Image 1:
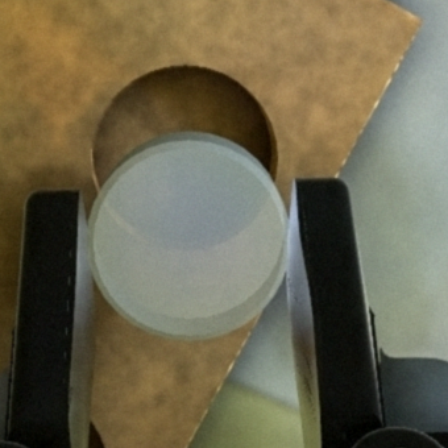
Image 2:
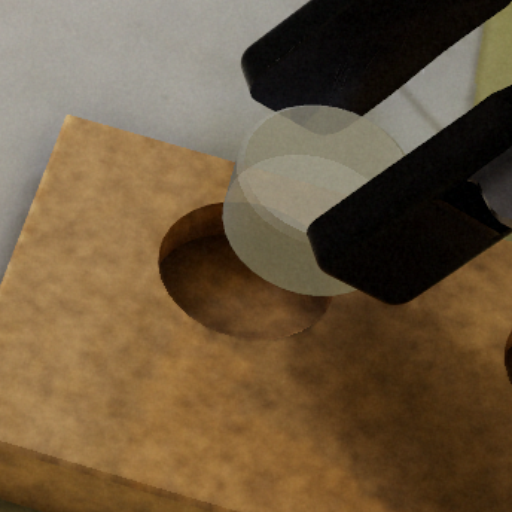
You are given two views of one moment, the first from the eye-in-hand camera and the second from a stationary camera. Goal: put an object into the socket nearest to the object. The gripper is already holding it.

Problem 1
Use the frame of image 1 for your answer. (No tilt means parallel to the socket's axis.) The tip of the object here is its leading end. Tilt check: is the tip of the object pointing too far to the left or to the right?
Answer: right
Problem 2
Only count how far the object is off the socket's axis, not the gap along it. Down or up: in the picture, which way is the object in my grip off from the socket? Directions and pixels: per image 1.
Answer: down
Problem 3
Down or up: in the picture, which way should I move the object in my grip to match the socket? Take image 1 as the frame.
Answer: up
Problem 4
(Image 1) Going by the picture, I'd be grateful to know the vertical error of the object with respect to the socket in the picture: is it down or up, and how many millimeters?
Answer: Down, 8.3 mm
